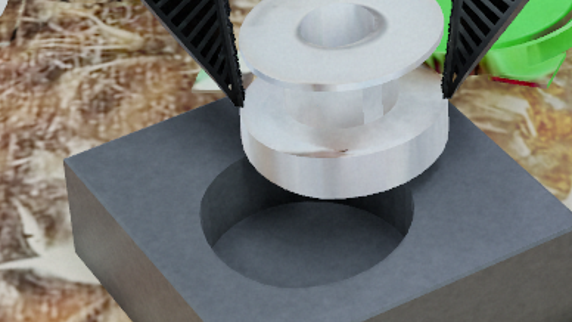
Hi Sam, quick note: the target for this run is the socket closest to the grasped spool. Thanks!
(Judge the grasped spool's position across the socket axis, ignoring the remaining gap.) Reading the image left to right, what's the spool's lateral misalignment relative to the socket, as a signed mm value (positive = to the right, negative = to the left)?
+10.2 mm
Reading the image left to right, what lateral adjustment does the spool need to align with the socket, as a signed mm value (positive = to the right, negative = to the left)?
-10.2 mm
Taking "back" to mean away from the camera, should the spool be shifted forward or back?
forward
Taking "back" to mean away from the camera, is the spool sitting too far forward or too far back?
too far back
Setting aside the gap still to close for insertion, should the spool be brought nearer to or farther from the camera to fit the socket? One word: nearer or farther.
nearer
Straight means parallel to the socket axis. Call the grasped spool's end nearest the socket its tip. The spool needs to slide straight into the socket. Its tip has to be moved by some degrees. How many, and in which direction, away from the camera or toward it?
4 degrees, away from the camera.
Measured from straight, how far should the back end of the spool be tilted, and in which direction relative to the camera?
4°, toward the camera
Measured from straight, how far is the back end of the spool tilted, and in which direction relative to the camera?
4°, away from the camera
